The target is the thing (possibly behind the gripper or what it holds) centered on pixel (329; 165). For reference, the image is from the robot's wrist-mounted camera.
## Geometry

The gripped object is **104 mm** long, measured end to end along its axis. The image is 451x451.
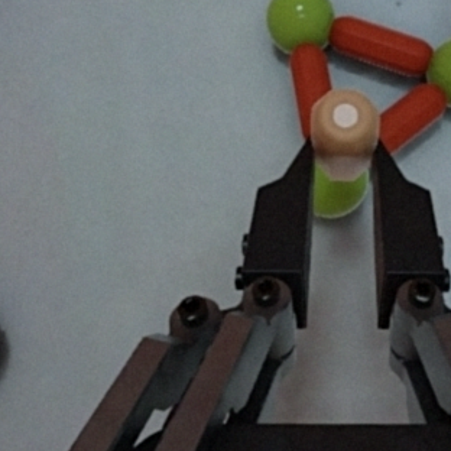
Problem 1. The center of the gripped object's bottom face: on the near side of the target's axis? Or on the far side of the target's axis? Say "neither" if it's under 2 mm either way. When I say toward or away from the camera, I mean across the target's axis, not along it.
Near side
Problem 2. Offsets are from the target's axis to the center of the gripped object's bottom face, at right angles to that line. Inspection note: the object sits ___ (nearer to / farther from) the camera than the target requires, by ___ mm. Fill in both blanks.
Nearer to, 5.4 mm
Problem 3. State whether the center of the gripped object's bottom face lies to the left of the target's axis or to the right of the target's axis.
Right
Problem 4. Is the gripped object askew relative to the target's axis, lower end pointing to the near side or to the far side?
Far side
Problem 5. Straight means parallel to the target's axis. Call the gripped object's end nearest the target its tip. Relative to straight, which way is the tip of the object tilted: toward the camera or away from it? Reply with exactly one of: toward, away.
away
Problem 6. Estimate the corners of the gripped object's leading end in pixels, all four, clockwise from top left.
[306, 170], [344, 136], [379, 173], [341, 209]
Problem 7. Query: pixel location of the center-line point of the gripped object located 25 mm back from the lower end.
[343, 159]
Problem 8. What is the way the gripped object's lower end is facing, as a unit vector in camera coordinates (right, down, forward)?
[-0.02, 0.17, 0.99]
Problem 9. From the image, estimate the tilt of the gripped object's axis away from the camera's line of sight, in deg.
10
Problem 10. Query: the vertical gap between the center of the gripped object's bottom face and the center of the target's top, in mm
7.8
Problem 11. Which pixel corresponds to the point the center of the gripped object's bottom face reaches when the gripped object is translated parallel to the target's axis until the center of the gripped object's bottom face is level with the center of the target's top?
[342, 178]
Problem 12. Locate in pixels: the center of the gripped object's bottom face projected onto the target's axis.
[329, 159]
